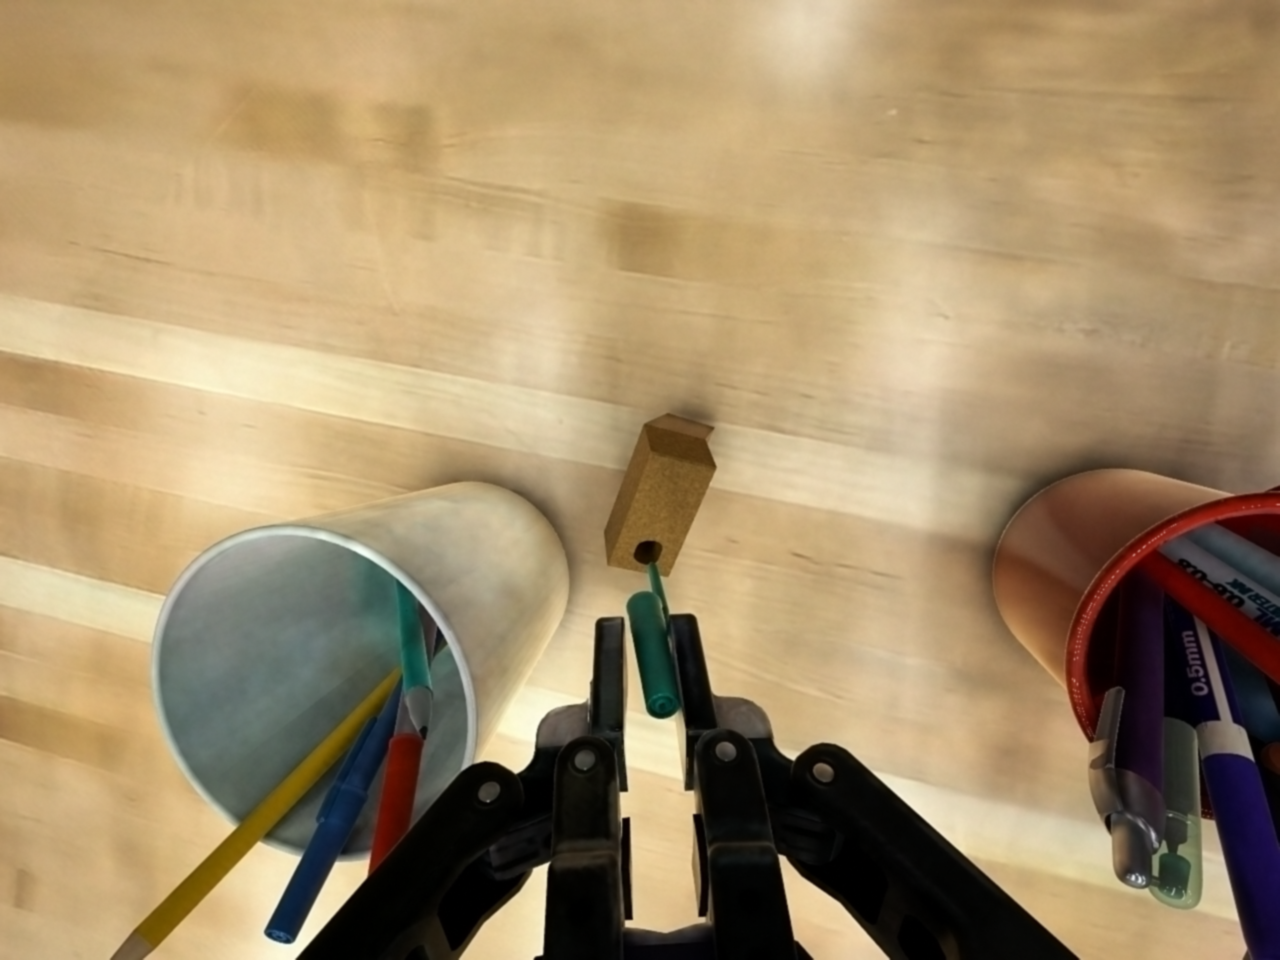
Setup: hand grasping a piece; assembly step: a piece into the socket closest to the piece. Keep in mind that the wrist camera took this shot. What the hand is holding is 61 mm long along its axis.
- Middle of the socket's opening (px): (647,552)
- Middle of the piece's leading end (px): (651,565)
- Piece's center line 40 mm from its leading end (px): (668,649)
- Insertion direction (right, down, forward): [-0.11, -0.52, 0.85]
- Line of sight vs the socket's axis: 38°
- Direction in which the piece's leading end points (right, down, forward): [-0.09, -0.41, 0.91]
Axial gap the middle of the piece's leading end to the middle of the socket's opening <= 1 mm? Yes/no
No
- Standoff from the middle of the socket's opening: 11.7 mm
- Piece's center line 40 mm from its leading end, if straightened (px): (670,662)
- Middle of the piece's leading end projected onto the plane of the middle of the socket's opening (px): (647,543)
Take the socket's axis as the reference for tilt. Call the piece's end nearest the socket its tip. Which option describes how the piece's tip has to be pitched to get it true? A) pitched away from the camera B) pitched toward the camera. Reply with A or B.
B
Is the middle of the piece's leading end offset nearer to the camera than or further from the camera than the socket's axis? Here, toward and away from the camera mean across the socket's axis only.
Nearer
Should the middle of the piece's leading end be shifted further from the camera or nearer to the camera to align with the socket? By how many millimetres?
Further, 3.8 mm
